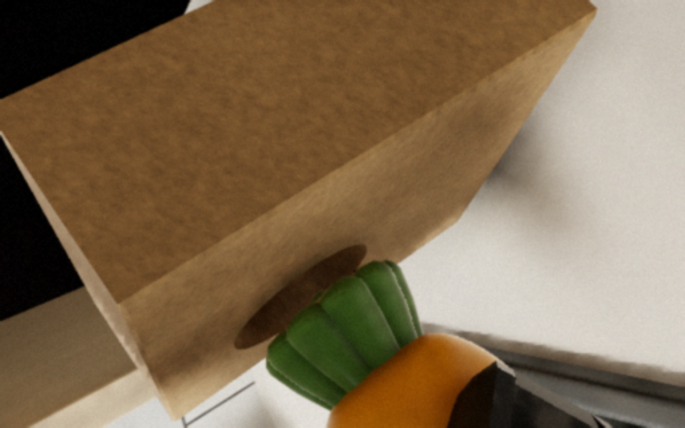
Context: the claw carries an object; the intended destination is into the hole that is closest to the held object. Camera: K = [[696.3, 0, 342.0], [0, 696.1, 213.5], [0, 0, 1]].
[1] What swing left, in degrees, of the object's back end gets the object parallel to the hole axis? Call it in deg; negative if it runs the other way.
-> 1
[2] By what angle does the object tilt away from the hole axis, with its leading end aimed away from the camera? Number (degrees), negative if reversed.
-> -1
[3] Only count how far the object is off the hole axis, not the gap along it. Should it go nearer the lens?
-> No
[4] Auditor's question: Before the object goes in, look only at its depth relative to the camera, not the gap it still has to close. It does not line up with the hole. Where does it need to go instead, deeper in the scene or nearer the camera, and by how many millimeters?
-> Deeper in the scene, 6.2 mm
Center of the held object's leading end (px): [315, 295]
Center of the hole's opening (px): [302, 297]
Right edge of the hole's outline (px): [366, 247]
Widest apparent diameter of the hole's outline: 165 px
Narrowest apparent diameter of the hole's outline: 35 px
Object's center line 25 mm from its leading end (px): [400, 402]
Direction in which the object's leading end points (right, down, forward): [-0.62, -0.74, 0.26]
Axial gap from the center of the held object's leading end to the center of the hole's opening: 2.7 mm
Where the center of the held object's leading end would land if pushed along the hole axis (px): [307, 285]
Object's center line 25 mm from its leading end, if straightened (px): [398, 403]
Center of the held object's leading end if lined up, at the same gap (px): [310, 308]
